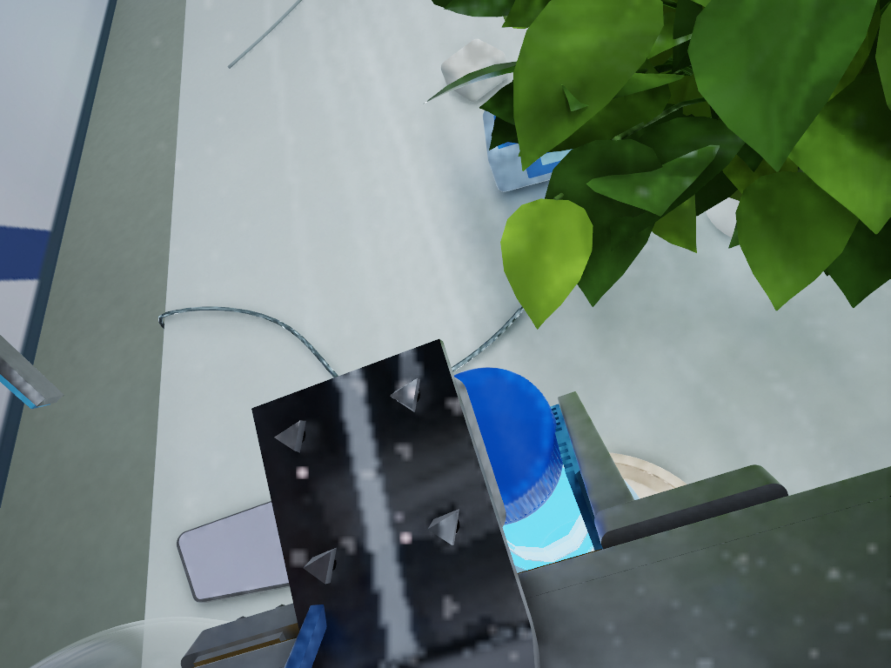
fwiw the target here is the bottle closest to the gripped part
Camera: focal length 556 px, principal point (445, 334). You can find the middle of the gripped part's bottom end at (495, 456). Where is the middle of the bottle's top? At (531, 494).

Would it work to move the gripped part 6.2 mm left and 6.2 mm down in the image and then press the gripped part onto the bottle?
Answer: No. That move goes the wrong way. Shift the gripped part 6.2 mm right and 6.2 mm down in the image. Then slide it straight on.
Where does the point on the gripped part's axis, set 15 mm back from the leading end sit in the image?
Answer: (483, 439)
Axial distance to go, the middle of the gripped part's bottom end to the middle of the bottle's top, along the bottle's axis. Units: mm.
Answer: 20.9 mm
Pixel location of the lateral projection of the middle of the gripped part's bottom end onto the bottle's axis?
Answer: (517, 475)
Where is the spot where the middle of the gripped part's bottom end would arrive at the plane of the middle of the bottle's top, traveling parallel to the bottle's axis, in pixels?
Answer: (510, 477)
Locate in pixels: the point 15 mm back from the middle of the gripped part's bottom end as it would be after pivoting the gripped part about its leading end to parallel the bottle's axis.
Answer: (482, 439)
